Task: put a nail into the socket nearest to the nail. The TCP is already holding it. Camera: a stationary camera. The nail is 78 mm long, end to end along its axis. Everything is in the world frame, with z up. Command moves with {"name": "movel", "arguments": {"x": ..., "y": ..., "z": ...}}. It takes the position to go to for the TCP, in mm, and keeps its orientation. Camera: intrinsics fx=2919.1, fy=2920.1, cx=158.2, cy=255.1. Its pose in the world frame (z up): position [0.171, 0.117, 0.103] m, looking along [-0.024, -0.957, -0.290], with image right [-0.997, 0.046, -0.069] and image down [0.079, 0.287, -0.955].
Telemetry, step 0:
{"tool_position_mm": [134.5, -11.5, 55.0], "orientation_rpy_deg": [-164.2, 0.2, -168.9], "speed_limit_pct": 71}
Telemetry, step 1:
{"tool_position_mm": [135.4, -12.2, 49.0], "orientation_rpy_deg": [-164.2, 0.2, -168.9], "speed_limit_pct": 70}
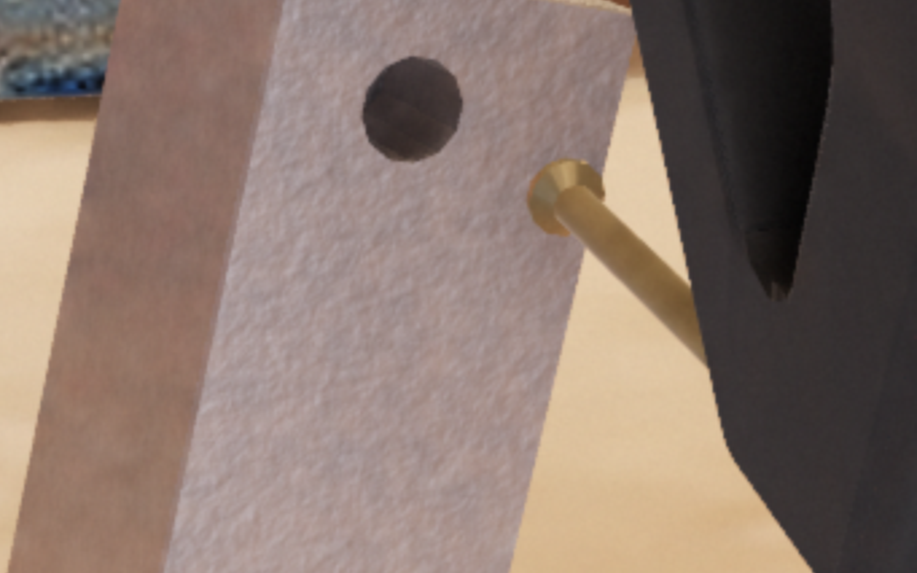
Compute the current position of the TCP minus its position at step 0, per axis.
[0.9, -0.7, -6.0]

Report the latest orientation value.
[-164.2, 0.2, -168.9]
